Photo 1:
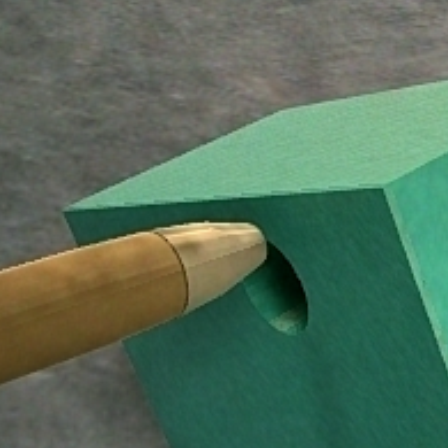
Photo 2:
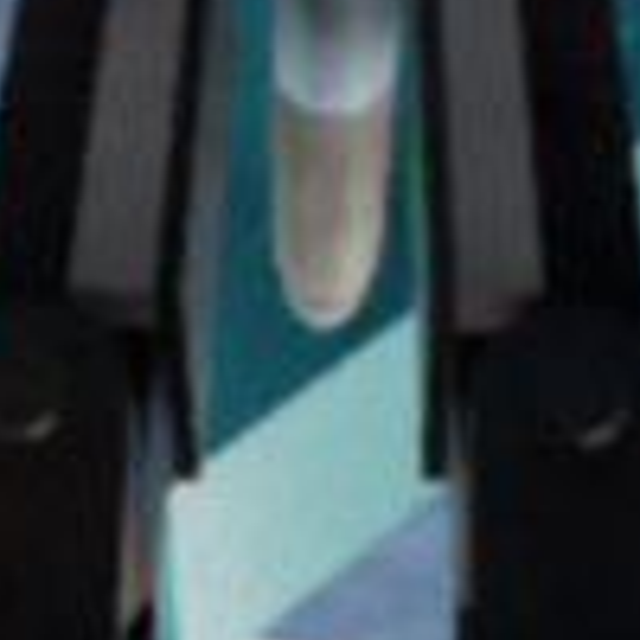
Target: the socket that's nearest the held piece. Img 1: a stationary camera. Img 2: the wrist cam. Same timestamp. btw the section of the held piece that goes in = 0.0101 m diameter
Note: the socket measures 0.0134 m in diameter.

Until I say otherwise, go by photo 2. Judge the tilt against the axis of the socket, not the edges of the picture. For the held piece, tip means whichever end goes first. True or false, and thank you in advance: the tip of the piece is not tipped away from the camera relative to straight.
False

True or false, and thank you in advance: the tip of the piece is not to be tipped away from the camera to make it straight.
True

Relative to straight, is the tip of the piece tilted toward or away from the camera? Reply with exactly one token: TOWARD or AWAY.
AWAY

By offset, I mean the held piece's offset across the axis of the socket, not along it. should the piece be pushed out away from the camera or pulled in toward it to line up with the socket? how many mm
pushed out away from the camera, 9.0 mm

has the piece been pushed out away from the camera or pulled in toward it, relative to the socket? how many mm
pulled in toward the camera, 9.0 mm

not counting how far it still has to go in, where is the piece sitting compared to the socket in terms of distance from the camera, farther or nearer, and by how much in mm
nearer, 9.0 mm
